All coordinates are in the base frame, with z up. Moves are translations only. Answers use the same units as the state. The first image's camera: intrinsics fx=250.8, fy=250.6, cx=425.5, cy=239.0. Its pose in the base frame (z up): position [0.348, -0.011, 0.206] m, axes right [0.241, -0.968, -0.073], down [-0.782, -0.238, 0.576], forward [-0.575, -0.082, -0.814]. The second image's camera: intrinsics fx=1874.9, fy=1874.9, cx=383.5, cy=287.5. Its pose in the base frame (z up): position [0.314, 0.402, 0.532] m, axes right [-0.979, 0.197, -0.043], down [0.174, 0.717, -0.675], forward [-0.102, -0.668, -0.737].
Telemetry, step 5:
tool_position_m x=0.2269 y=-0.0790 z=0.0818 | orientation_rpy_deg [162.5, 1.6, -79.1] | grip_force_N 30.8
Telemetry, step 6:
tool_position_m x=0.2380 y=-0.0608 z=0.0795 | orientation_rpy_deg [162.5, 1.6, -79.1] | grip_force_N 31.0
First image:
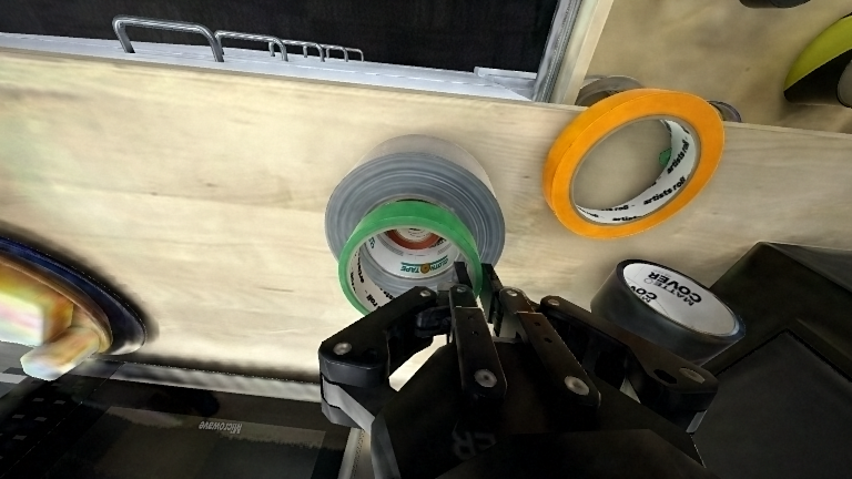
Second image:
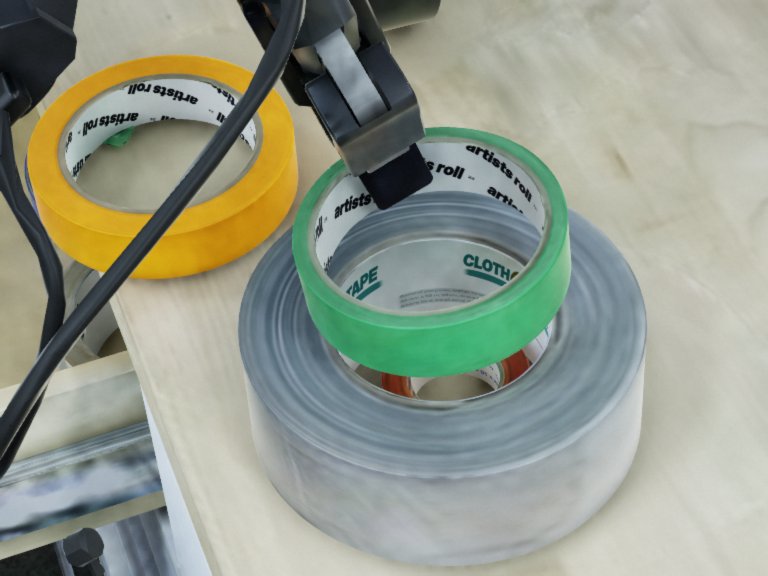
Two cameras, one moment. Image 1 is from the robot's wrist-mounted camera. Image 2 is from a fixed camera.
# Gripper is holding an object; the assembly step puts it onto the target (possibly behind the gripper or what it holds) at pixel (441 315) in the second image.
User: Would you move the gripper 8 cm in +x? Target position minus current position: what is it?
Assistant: x=0.0800 y=0.0000 z=0.0000
